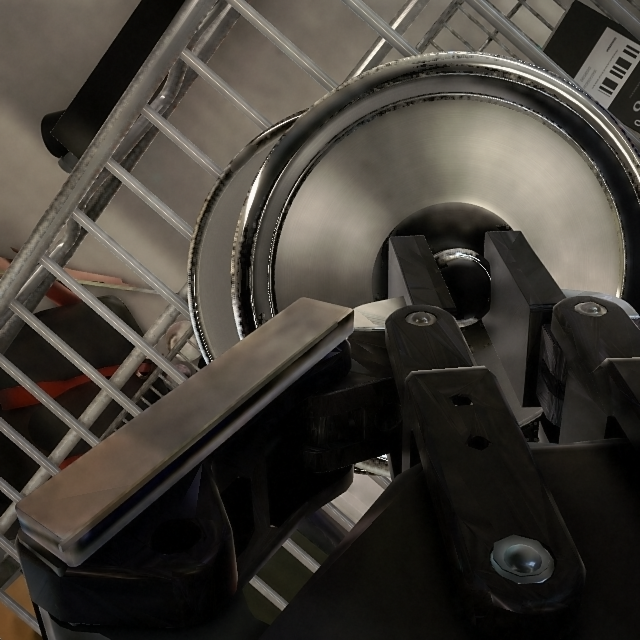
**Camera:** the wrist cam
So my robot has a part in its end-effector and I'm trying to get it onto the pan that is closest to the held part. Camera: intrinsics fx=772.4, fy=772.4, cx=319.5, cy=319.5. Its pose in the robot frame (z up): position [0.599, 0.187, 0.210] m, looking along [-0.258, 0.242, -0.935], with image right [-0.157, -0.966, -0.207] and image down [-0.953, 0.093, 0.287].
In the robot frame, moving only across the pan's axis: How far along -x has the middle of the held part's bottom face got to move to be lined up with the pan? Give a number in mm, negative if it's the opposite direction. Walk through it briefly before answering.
Move right ≈ -15.1 mm, along [-0.48, -0.88, 0.00]
Move to the far side ≈ 15.4 mm, along [-0.88, 0.48, 0.00]
x: -15.1 × -0.48 + 15.4 × -0.88 = -6.3 mm
Answer: 6.3

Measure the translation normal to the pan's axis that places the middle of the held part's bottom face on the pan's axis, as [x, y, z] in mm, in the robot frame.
[-6.4, 20.6, 0.0]

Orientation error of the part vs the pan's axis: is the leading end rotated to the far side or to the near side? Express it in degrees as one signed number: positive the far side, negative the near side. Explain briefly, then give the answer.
Leading end at (447, 278)
10 mm back along its center line: (456, 287)
If it were straight, that would be at (444, 289)
The difference has a component of 6.0 px to the near side
At about 4.49 px/mm, that's 6.0 / 4.49 = 1.3 mm
Its tail end leans asin(1.3 / 10) = 7° that way, so its leading end points to the far side
Answer: 7

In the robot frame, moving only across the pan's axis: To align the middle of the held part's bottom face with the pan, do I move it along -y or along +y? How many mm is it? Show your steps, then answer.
Move right ≈ -15.1 mm, along [-0.48, -0.88, 0.00]
Move to the far side ≈ 15.4 mm, along [-0.88, 0.48, 0.00]
y: -15.1 × -0.88 + 15.4 × 0.48 = 20.7 mm
Answer: 20.7 mm +y

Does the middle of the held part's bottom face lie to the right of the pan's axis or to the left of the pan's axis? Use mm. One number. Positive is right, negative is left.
15.1

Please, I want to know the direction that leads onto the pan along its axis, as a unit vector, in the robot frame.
[0.00, 0.00, -1.00]

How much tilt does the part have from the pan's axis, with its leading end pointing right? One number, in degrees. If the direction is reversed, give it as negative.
-12

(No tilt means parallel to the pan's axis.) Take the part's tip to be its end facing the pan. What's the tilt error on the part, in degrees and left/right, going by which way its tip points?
12° left

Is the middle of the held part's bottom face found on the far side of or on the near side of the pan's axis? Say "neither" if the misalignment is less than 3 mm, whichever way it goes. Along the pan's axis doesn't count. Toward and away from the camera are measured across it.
Near side
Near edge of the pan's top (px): (444, 109)
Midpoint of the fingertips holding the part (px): (452, 277)
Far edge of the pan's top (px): (307, 462)
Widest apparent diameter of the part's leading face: 376 px
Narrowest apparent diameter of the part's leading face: 357 px
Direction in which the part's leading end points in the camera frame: [-0.04, -0.24, 0.97]
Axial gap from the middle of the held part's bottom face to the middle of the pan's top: 11.0 mm
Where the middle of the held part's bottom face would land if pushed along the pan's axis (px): (449, 267)
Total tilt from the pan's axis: 14 deg
